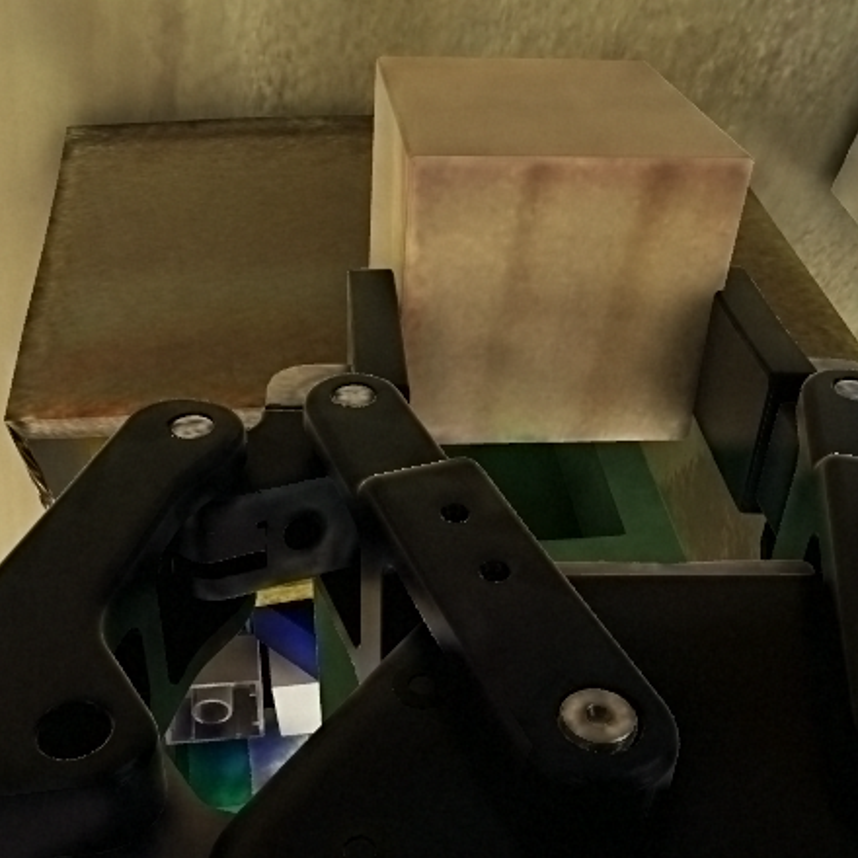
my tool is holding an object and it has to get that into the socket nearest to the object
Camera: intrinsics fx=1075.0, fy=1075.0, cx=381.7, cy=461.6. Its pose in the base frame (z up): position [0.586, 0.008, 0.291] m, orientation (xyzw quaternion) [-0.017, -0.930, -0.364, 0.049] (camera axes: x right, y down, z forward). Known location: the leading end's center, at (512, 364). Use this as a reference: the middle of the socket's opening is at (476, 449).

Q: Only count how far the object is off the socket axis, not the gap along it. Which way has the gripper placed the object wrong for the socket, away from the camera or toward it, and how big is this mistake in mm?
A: Toward the camera, 10.9 mm.
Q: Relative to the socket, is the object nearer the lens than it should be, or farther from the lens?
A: Nearer
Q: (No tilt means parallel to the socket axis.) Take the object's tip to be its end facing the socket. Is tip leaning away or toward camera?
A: toward
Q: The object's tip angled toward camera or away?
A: toward
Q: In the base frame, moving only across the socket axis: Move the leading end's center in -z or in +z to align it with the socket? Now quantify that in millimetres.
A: -z, 11.8 mm
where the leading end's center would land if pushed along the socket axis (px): (499, 488)
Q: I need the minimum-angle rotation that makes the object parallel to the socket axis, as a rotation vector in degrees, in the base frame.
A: [-8, 0, 3]
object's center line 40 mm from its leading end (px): (539, 140)
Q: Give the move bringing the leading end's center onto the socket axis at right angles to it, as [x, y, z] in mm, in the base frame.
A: [2.6, 0.0, -11.8]
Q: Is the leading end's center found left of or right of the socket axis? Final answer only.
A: right
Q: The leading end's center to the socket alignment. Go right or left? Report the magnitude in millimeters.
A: left, 5.4 mm
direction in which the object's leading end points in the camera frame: [-0.04, 0.83, 0.56]
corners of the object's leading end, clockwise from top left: (367, 300), (605, 299), (689, 441), (393, 447)
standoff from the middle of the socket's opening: 30.7 mm
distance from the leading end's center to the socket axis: 12.1 mm
